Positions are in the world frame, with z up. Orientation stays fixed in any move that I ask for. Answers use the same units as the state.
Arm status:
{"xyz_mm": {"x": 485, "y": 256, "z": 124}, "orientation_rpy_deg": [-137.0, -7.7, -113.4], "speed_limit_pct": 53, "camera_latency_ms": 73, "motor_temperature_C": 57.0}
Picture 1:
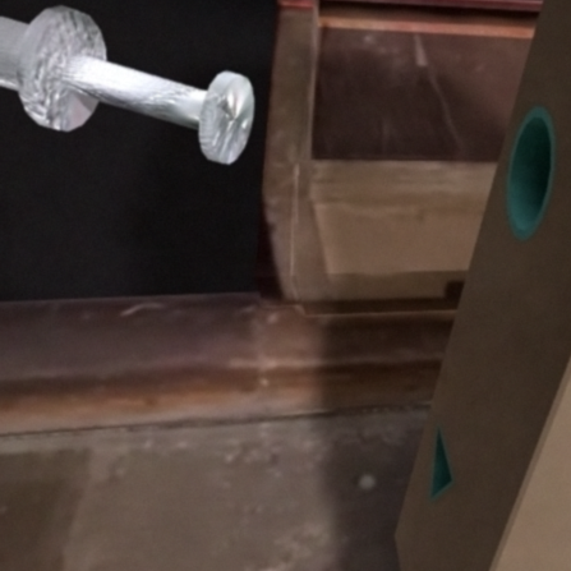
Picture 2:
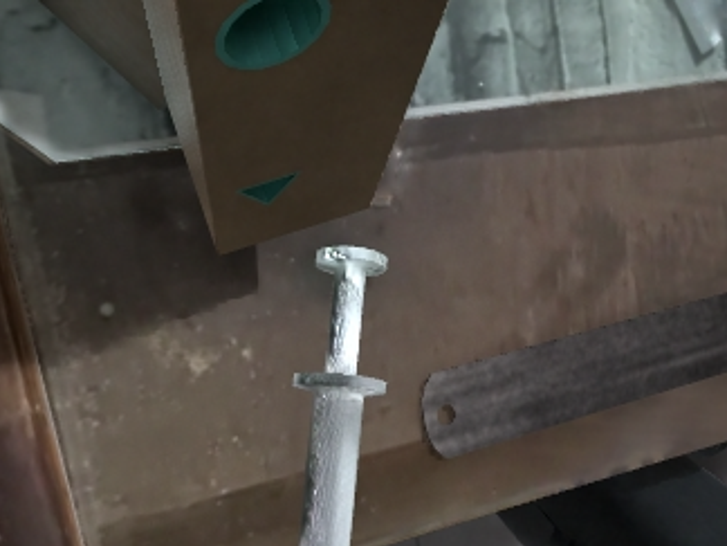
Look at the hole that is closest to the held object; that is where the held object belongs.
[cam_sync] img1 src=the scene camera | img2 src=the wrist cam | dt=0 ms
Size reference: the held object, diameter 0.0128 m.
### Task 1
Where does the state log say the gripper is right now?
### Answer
{"x": 485, "y": 256, "z": 124}
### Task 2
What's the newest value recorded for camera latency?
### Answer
73 ms
